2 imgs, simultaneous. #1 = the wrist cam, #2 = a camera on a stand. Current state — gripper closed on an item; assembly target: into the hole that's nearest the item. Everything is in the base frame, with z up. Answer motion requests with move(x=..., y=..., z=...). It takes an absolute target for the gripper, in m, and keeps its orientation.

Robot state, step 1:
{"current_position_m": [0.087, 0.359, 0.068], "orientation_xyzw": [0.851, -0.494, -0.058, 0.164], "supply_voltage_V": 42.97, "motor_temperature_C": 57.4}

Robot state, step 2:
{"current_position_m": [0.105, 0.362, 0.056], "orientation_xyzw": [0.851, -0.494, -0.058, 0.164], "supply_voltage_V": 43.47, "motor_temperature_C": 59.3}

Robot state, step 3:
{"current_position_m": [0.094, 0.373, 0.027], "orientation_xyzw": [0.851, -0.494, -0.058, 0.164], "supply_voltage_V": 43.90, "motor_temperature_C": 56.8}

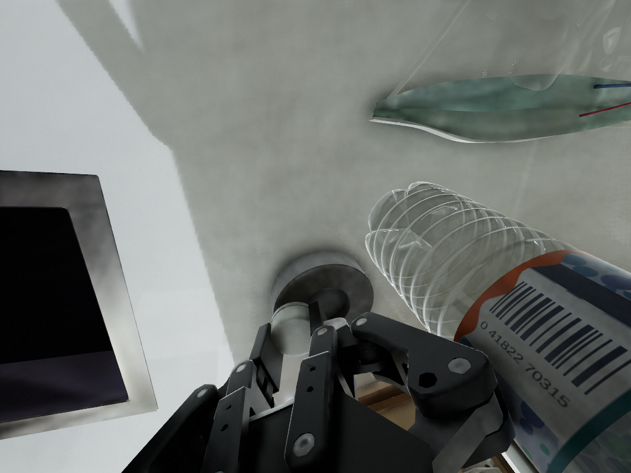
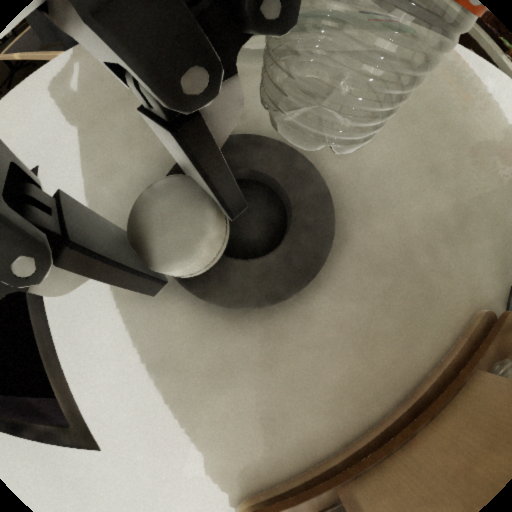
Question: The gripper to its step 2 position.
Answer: move(x=0.105, y=0.362, z=0.056)

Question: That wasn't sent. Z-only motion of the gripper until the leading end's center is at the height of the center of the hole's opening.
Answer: move(x=0.094, y=0.373, z=0.021)
